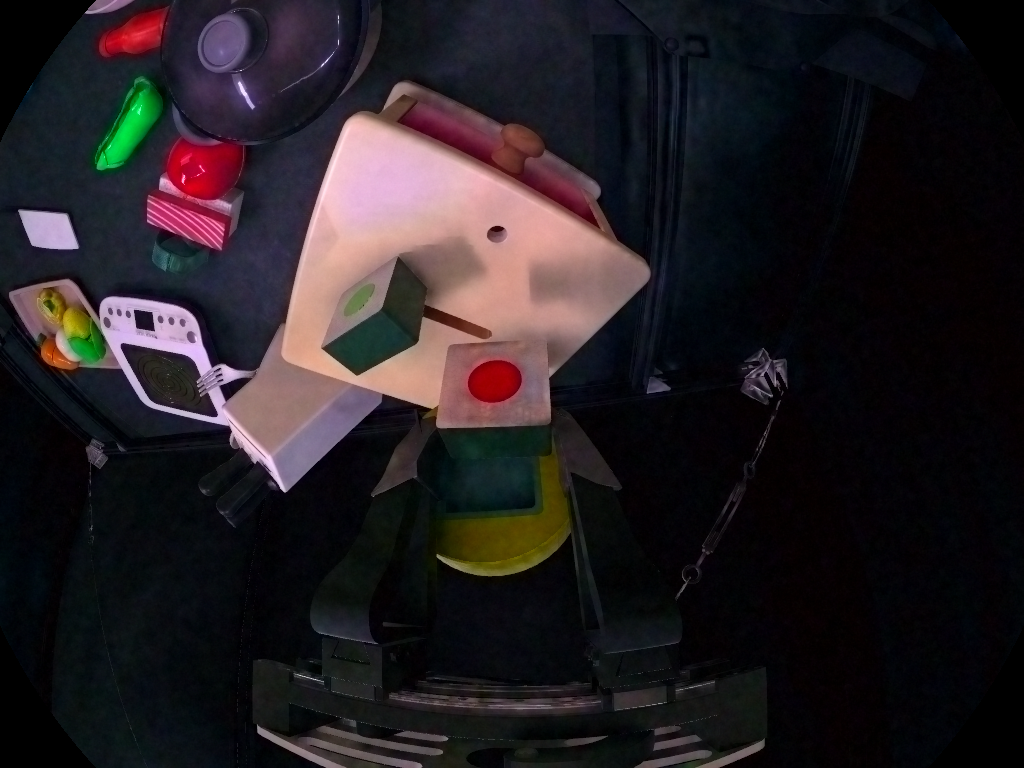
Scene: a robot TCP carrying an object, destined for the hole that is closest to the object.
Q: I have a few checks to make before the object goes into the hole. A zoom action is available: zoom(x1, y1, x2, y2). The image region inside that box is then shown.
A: zoom(370, 310, 650, 590)
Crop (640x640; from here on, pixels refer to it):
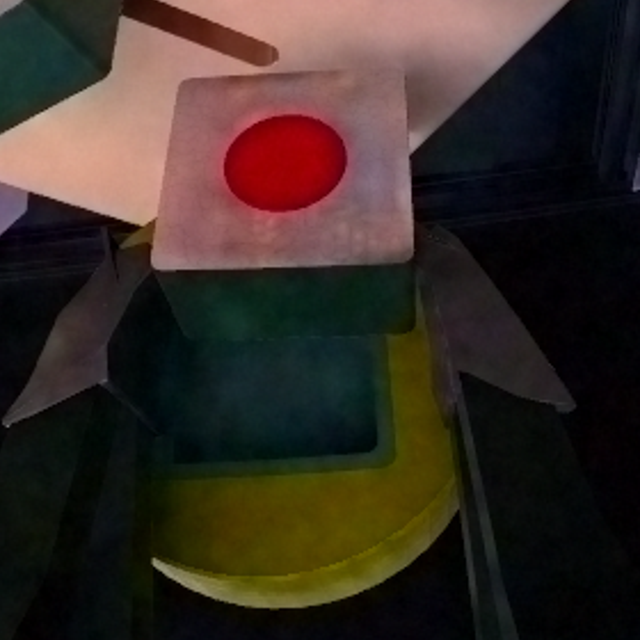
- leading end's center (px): (301, 241)
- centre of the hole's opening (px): (263, 358)
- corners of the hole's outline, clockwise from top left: (164, 275), (364, 259), (378, 452), (153, 464)
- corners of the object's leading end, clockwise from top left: (203, 159), (407, 150), (416, 335), (182, 341)
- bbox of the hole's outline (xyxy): [153, 259, 378, 464]
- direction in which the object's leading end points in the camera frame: [0.09, 0.62, 0.78]
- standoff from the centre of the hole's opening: 21.6 mm
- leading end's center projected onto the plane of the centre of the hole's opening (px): (315, 305)
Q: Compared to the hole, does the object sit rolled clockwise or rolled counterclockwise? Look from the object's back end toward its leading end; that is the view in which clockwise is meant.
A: clockwise
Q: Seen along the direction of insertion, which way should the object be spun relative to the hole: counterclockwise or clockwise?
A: It should be spun counterclockwise.
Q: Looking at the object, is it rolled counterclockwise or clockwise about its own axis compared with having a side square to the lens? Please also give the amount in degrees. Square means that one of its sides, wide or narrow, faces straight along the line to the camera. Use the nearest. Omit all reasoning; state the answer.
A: 11° clockwise
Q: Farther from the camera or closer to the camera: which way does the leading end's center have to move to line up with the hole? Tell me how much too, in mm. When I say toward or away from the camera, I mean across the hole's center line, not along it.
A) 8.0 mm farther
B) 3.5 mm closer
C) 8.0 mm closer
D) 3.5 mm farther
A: C
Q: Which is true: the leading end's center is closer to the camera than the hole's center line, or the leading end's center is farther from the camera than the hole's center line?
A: farther
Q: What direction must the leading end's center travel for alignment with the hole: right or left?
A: left
